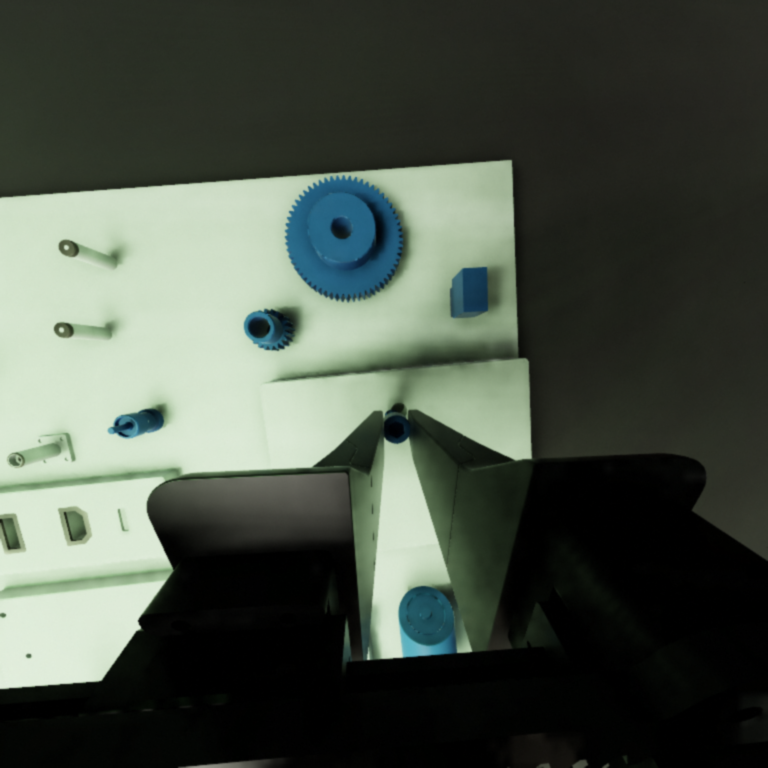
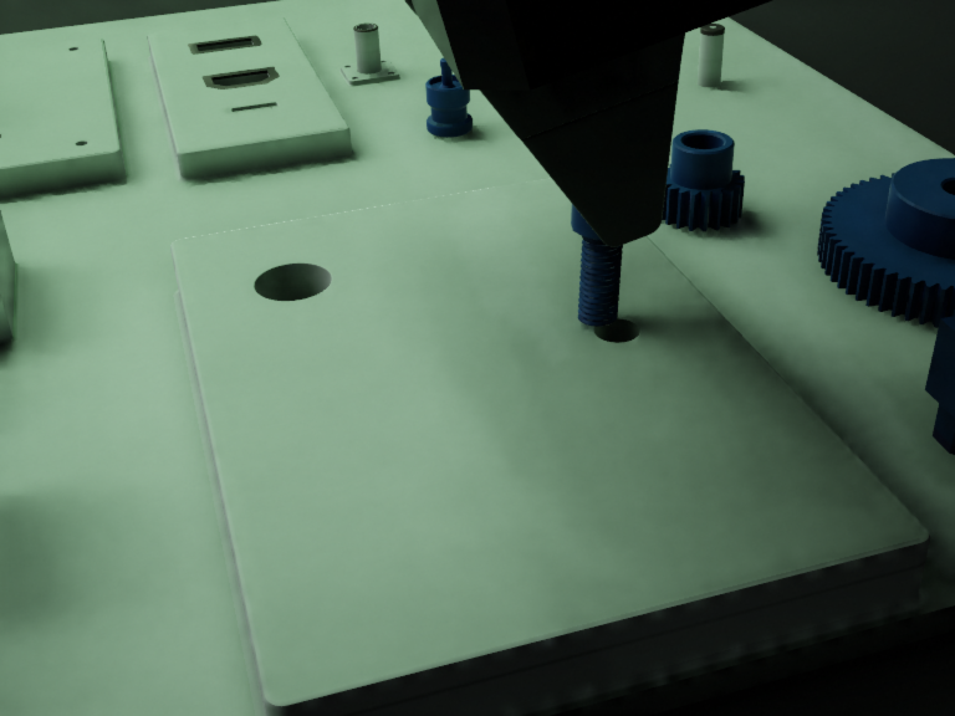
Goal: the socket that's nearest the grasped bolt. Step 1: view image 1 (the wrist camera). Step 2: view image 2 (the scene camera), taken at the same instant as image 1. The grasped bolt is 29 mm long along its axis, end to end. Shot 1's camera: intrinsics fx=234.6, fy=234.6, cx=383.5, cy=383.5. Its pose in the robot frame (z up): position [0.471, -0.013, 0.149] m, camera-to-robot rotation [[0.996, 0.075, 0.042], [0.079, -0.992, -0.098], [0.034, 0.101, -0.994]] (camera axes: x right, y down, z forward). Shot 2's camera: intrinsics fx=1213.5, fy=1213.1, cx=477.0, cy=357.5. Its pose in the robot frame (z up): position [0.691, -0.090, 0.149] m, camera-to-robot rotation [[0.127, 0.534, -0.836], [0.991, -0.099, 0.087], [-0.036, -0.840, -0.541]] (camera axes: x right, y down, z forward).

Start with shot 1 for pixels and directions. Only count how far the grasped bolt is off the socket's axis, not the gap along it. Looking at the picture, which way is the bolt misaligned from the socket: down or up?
Down
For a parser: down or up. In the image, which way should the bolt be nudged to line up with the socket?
up
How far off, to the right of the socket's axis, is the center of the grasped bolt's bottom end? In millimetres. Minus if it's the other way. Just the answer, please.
-4
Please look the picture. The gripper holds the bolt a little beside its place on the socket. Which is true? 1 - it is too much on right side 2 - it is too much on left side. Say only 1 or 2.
2
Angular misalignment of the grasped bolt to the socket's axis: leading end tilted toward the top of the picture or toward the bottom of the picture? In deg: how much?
Down, 2 degrees
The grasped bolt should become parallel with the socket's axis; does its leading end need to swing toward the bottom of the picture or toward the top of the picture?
Up
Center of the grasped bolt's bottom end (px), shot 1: [391, 416]
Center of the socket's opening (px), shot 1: [399, 410]
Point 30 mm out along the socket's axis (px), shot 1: [406, 425]
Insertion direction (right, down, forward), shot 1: [-0.03, -0.10, 0.99]
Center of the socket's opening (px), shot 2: [617, 330]
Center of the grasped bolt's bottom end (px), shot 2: [597, 316]
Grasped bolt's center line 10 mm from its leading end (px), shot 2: [600, 273]
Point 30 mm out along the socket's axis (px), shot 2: [621, 194]
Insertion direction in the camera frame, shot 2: [0.04, 0.84, 0.54]
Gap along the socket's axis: 1 mm
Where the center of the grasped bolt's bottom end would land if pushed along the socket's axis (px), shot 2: [597, 321]
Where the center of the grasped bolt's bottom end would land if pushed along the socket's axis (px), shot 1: [391, 416]
